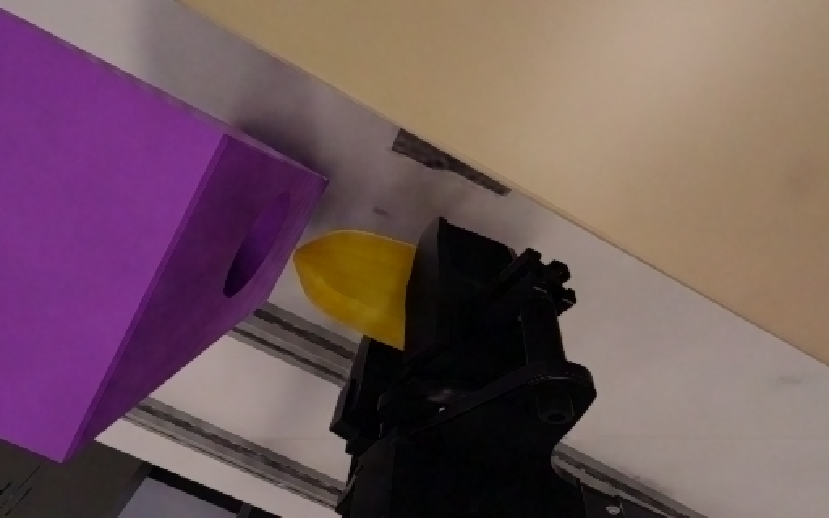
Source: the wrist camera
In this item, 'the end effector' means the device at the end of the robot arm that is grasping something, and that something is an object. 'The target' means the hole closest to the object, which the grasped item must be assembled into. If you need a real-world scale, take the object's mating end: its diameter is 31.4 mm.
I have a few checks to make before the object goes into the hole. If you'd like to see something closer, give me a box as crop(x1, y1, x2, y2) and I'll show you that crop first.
crop(190, 60, 510, 380)
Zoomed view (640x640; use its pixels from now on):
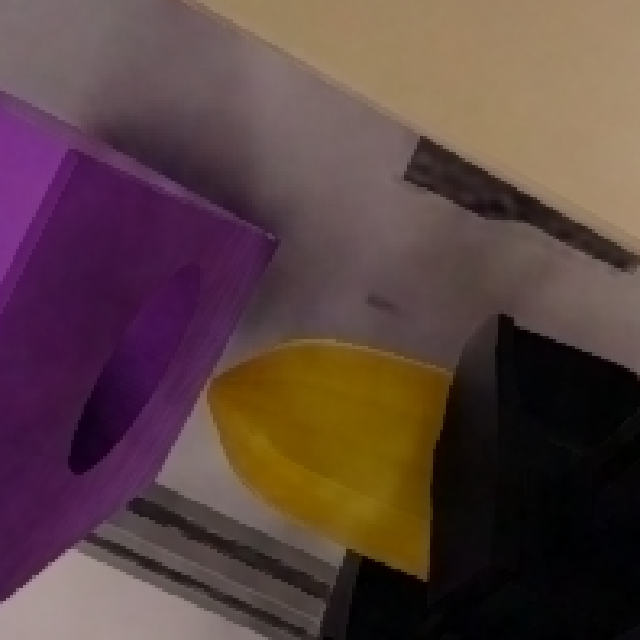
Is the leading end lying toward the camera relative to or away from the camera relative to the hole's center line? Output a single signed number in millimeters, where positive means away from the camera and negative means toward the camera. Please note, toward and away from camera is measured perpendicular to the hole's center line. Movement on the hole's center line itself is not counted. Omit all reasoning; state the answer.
-3.3
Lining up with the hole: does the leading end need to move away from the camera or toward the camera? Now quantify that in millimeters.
Away, 3.3 mm
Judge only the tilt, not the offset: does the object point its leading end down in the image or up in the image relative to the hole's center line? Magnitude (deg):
Down, 7°
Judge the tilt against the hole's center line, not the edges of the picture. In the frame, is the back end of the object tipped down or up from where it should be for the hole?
up
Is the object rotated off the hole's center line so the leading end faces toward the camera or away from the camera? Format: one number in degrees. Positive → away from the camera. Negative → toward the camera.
-10
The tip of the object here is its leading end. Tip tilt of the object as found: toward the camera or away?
As found, the tip is tilted 10° toward the camera.
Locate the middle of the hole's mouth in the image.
[140, 368]
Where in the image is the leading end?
[208, 387]
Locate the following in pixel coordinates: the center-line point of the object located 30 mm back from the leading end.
[397, 457]
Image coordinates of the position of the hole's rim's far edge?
[162, 378]
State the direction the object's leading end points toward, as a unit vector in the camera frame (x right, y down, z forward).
[-0.88, -0.36, -0.32]
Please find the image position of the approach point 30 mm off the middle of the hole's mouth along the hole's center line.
[324, 463]
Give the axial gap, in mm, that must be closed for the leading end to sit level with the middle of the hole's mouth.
10.2 mm
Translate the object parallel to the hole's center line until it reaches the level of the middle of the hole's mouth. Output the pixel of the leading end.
[142, 353]
